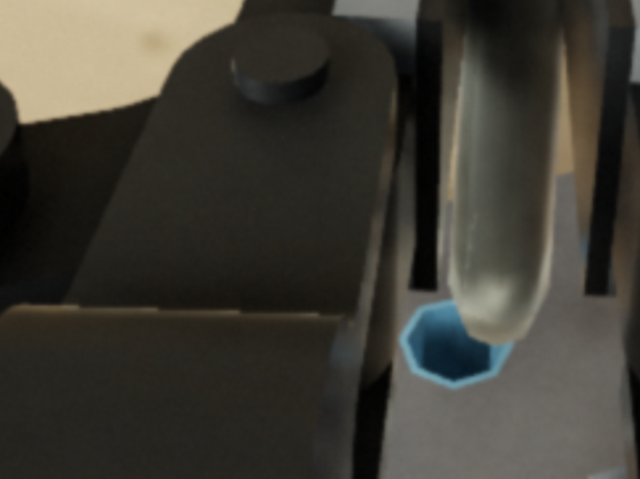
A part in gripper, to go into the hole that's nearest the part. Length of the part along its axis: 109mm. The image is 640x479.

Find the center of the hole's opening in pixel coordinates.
(456, 340)

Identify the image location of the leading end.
(497, 316)

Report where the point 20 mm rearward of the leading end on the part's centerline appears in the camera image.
(506, 166)

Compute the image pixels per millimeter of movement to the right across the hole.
8.9

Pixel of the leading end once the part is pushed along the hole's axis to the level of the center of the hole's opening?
(493, 375)

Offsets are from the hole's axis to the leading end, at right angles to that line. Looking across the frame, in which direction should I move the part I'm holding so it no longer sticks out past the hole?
To the left.

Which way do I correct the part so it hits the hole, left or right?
left

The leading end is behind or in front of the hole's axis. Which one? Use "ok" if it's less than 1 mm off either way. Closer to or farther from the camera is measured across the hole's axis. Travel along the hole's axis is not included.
in front

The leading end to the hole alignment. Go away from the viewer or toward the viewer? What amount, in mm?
4.5 mm away

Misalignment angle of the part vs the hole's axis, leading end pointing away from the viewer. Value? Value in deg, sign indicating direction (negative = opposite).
0

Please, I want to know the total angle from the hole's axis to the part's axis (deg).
1
